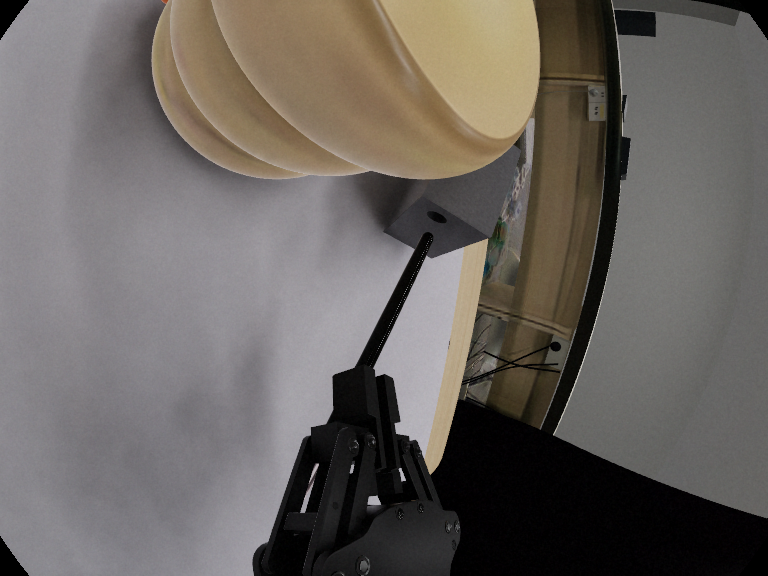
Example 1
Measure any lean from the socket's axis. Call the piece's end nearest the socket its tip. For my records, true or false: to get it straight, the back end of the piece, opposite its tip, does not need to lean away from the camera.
False
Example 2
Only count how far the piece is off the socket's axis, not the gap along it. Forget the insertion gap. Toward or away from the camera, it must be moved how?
Toward the camera
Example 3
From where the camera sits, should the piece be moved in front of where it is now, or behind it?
in front
